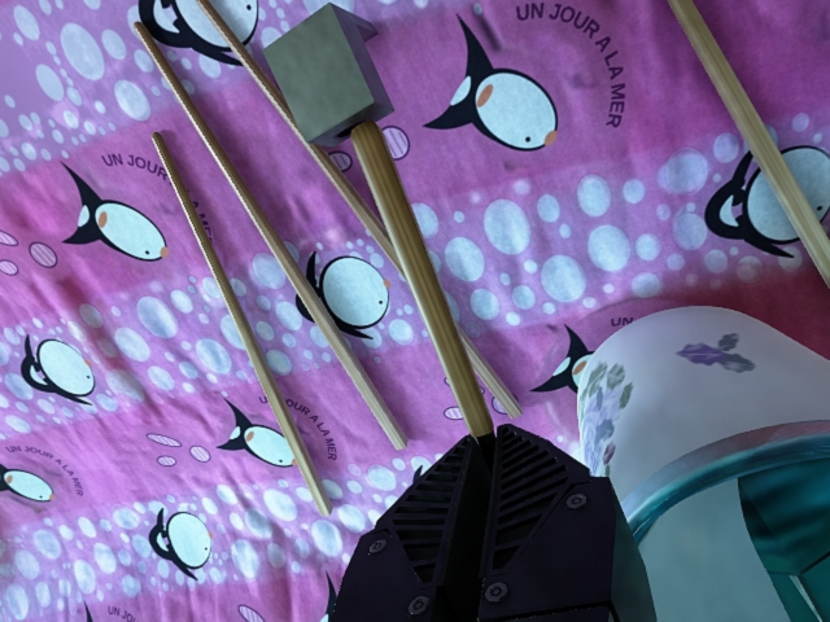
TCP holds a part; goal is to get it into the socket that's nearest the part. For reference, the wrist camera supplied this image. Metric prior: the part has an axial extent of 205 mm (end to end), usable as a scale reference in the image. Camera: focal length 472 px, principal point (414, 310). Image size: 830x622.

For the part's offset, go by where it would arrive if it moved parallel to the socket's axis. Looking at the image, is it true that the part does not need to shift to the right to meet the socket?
Yes
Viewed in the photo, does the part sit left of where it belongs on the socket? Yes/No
No
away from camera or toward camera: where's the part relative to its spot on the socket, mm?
toward camera, 5 mm
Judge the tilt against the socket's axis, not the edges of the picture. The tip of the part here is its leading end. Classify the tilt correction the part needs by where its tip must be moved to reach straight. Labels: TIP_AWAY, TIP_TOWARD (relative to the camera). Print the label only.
TIP_TOWARD
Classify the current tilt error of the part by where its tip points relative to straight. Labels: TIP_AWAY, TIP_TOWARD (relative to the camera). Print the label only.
TIP_AWAY
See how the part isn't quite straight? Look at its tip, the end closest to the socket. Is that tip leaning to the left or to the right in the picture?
Right
